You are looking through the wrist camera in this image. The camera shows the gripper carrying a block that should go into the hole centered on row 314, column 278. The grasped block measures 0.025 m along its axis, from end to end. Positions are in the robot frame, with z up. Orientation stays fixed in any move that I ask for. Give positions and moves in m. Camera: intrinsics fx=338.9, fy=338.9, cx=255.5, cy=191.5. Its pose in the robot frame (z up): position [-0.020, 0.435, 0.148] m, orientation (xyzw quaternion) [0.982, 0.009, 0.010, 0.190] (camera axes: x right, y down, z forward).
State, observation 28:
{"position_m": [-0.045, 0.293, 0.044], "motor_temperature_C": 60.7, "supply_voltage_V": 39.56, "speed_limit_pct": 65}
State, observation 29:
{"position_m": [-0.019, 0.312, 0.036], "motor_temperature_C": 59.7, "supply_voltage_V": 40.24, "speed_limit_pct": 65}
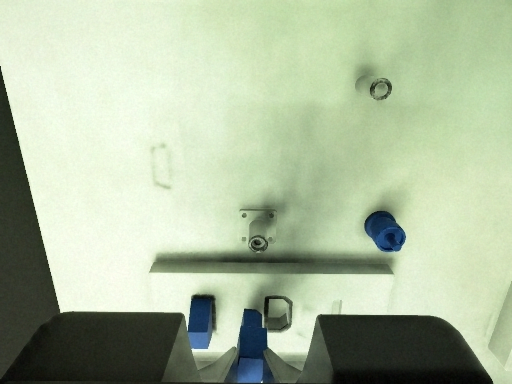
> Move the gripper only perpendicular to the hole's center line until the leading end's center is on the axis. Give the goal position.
[-0.005, 0.312, 0.036]
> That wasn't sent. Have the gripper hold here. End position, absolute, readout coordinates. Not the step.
[-0.019, 0.312, 0.036]
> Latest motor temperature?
59.7 C
